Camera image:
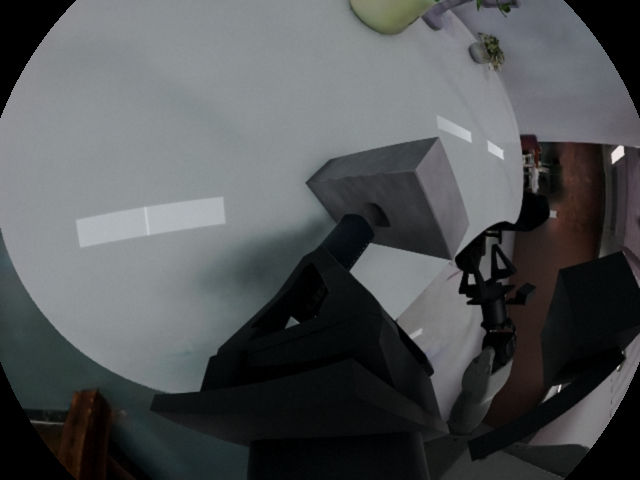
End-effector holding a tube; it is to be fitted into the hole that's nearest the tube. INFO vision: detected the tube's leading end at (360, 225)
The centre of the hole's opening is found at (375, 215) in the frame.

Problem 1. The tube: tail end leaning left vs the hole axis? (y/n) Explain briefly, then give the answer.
Leading end at (360, 225)
50 mm back along its center line: (313, 285)
If it were straight, that would be at (310, 285)
The difference has a component of 2.4 px right
At about 1.7 px/mm, that's 2.4 / 1.7 = 1.4 mm
Its tail end leans asin(1.4 / 50) = 2° that way, so its leading end points left
Final answer: No
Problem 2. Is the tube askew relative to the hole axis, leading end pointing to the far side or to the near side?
Far side
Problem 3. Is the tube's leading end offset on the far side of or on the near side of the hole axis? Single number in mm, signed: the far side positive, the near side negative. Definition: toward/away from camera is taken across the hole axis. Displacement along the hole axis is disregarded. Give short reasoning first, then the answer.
Leading end at (360, 225), hole at (375, 215)
Gap along the axis ≈ 11.1 mm
Pushed straight in, it lands at (369, 214)
Its miss has a component of 3.1 px to the far side
Scale that way ≈ 0.72 px/mm
Offset = 3.1 / 0.72 = 4.3 mm
Final answer: 4.3
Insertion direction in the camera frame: [0.63, -0.72, 0.28]
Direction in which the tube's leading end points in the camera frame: [0.60, -0.72, 0.35]
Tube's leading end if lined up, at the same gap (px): (366, 227)
